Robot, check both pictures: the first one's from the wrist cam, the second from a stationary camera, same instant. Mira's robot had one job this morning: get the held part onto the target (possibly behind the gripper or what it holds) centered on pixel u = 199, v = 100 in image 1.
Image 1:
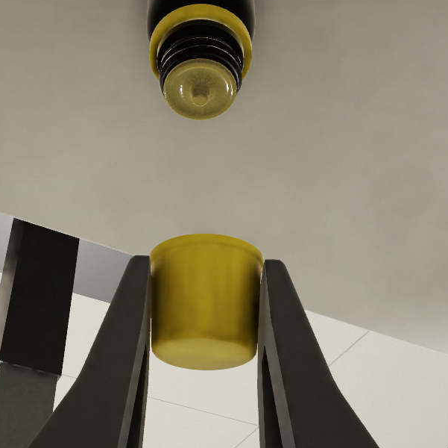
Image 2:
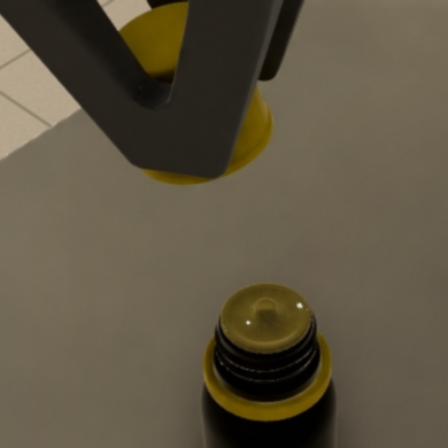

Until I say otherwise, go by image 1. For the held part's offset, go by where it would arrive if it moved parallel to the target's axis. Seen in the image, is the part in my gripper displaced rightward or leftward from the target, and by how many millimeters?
Rightward, 1.5 mm

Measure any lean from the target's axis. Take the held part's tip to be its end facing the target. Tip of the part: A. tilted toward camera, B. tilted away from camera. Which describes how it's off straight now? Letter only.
A

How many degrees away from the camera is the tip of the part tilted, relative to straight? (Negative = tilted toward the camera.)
-14°

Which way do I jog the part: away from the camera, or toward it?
toward
